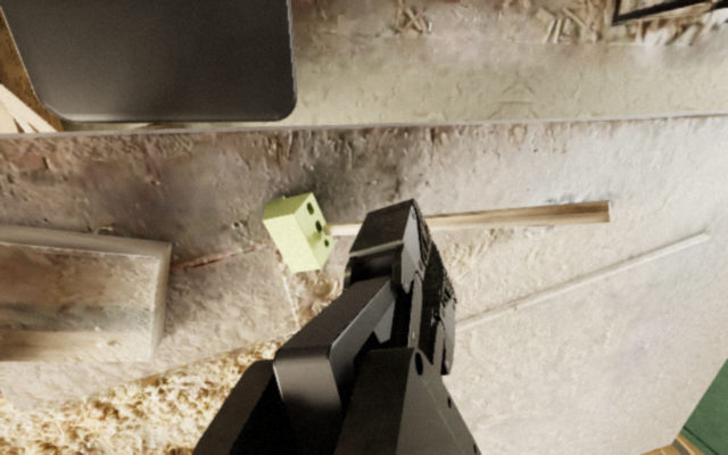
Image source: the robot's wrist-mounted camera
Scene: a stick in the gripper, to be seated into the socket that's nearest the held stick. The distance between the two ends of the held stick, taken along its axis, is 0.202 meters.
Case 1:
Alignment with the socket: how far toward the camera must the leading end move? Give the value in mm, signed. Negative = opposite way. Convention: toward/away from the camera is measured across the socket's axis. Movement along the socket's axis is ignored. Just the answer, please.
2.1
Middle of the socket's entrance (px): [318, 226]
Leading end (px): [326, 229]
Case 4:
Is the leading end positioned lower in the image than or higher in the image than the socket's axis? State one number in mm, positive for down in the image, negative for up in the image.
4.4
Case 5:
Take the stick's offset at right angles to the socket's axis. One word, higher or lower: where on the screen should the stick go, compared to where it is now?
higher
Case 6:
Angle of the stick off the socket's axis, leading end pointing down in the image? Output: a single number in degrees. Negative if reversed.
-4
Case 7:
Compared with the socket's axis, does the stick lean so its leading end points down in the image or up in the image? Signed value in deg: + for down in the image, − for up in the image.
-4
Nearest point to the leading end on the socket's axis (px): [324, 225]
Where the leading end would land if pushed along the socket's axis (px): [320, 231]
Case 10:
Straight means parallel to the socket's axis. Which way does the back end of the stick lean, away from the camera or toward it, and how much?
Toward the camera, 24 degrees.
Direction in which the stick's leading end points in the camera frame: [-0.72, 0.05, 0.70]
